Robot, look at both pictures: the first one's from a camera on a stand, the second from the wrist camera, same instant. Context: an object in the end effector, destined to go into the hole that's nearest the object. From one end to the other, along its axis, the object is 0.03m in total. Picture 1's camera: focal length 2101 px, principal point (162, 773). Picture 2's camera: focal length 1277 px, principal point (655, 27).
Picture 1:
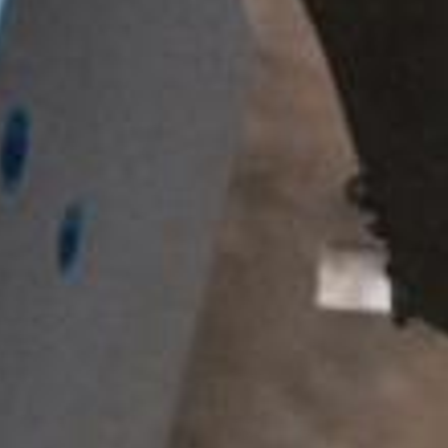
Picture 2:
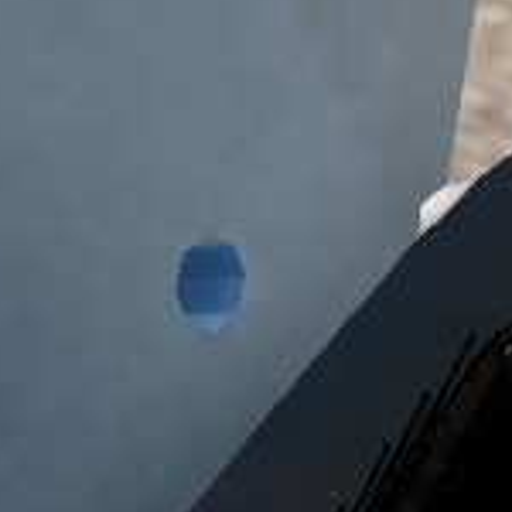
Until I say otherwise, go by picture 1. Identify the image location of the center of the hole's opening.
(70, 235)
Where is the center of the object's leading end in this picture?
(318, 272)
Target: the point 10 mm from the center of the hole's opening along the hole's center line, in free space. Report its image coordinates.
(213, 263)
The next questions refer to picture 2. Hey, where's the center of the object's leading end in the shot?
(443, 233)
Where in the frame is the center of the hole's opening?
(211, 283)
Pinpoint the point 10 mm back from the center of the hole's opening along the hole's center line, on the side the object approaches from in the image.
(349, 278)
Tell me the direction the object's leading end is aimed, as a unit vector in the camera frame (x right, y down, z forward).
[-0.84, 0.23, 0.49]
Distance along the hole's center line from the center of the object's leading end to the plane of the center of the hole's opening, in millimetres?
17 mm
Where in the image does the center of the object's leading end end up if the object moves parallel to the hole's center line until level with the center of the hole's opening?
(203, 246)
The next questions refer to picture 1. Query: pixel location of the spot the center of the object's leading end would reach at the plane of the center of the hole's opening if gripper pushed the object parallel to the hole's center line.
(79, 225)
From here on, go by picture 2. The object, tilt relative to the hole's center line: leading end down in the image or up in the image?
down
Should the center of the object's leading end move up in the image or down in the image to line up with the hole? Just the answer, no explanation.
down
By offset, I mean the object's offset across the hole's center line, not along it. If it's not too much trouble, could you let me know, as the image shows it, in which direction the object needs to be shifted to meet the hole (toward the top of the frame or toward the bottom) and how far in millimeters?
Toward the bottom of the frame, 2 mm
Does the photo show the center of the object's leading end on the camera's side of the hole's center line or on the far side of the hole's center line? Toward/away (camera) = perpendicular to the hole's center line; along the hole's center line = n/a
camera's side
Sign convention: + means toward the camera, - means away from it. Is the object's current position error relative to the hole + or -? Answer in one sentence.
The error is +.
